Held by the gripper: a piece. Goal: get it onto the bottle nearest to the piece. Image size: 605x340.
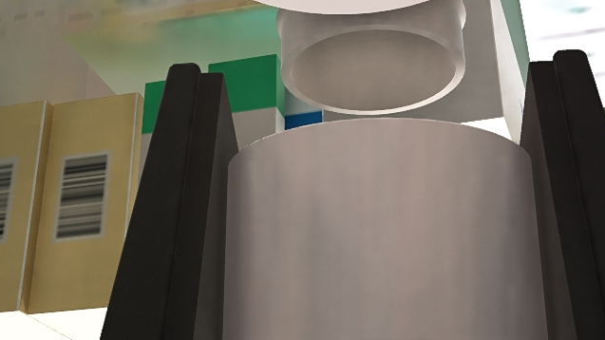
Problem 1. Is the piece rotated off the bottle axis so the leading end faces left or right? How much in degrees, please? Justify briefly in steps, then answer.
Leading end at (378, 171)
20 mm back along its center line: (382, 323)
If it were straight, that would be at (385, 319)
The difference has a component of 2.6 px left
At about 8.01 px/mm, that's 2.6 / 8.01 = 0.3 mm
Its rear end leans asin(0.3 / 20) = 1° that way, so its leading end points right
Answer: right, 1°
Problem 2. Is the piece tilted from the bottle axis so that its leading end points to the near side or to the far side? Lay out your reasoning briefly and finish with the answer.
If it were straight, the piece would be seen about 66° from end-on
It's seen about 72° from end-on
Its rear end leans 72 - 66 = 6° to the far side, so its leading end points to the near side
Answer: near side
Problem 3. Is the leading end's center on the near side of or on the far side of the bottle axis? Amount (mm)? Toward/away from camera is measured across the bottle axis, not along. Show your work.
Leading end at (378, 171), bottle at (372, 73)
Gap along the axis ≈ 15.3 mm
Pushed straight on, it lands at (373, 72)
Its miss has a component of 0.8 px to the near side
Scale that way ≈ 3.46 px/mm
Offset = 0.8 / 3.46 = 0.2 mm
Answer: near side, 0.2 mm
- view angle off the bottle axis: 61°
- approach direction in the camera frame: [0.00, -0.87, 0.50]
